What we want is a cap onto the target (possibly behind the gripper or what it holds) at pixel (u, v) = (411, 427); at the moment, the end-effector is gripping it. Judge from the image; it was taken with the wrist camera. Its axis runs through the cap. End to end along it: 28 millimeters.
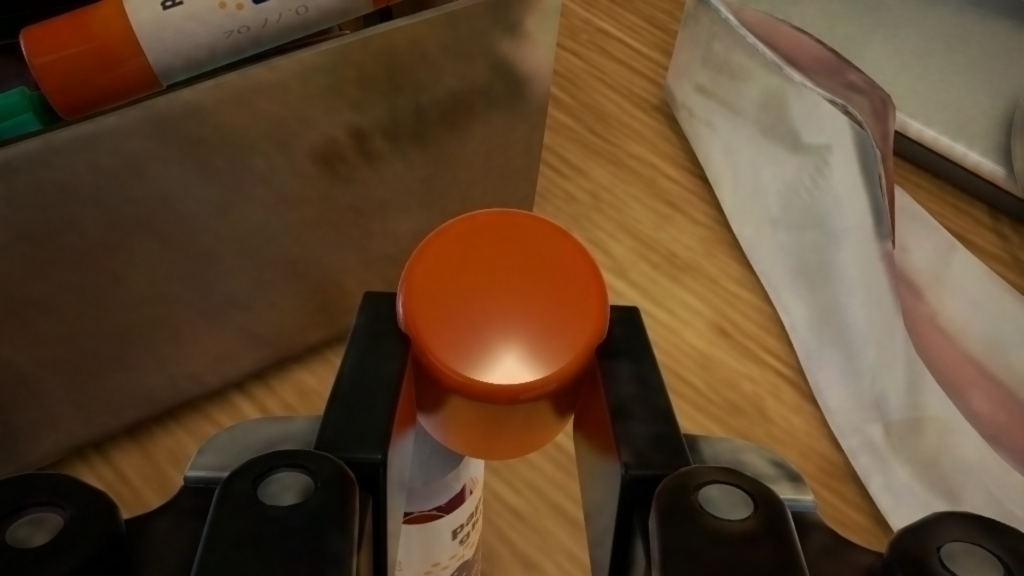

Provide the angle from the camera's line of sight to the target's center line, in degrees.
26°
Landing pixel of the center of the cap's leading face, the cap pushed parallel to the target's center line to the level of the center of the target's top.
(490, 432)
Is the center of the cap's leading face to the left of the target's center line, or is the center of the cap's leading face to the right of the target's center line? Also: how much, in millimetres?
Right, 13.3 mm
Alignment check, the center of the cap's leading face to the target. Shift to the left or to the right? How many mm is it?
Left, 13.3 mm
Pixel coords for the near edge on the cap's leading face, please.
(497, 461)
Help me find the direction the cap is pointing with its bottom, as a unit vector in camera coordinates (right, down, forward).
[-0.07, 0.42, 0.91]
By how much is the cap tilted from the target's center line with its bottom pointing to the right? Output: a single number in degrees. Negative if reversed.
-1
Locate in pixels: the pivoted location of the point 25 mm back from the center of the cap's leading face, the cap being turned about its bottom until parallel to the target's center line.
(500, 276)
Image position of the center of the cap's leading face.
(494, 373)
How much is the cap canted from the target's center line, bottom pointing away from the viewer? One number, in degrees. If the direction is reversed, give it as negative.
10
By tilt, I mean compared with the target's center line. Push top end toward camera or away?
away
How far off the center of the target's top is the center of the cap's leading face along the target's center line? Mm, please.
20.1 mm
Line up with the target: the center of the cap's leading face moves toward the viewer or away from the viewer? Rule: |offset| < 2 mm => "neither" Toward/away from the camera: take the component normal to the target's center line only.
neither
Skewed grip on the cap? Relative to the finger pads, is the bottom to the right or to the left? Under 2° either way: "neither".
neither
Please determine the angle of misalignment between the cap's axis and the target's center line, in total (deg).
10°
